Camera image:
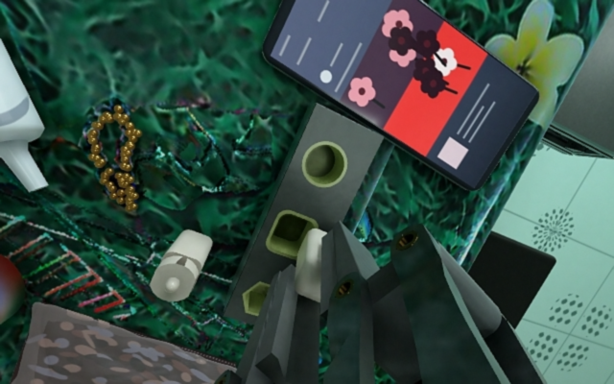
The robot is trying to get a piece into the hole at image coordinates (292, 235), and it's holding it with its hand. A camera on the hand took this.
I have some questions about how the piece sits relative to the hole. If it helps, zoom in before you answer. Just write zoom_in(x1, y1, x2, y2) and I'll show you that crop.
zoom_in(240, 160, 380, 300)
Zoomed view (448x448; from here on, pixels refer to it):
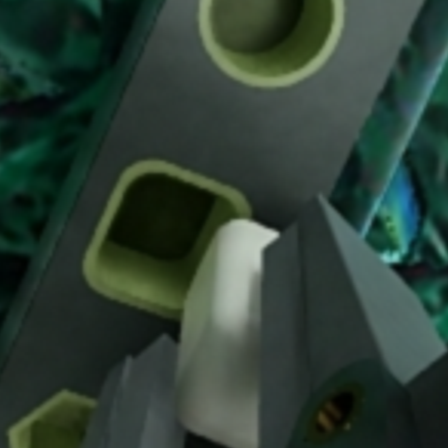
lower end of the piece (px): [252, 285]
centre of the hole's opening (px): [167, 242]
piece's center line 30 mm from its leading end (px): [258, 378]
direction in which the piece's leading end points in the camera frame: [0.01, -0.25, 0.97]
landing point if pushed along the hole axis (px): [249, 277]
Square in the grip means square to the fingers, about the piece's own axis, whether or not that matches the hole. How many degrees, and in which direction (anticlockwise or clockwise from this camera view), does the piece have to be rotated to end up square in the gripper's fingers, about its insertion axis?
23°, clockwise
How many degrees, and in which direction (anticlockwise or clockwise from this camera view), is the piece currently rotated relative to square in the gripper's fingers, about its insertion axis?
23°, anticlockwise
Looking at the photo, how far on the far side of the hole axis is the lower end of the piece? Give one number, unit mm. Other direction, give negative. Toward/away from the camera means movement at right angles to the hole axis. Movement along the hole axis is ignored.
12
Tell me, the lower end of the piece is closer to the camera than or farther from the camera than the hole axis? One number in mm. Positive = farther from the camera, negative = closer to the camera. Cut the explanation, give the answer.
12
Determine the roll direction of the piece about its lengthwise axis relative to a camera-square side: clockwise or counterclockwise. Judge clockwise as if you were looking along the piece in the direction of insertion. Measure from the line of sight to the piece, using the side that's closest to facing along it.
clockwise
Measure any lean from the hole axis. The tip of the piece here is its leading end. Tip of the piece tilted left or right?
Right
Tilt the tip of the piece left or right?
Left
